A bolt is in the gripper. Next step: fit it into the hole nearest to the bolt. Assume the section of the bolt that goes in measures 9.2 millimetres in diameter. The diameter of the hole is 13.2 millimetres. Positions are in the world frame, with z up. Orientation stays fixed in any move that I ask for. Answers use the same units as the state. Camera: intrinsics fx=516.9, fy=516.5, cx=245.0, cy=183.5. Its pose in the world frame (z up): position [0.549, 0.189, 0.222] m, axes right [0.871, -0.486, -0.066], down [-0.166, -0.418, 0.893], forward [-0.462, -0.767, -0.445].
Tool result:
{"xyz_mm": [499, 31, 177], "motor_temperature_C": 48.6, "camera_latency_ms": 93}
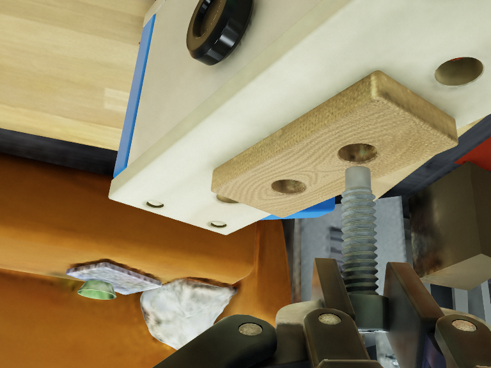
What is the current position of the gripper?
[499, 31, 177]
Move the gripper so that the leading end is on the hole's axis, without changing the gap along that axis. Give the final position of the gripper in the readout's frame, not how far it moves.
[499, 29, 177]
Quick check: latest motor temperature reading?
48.6 C
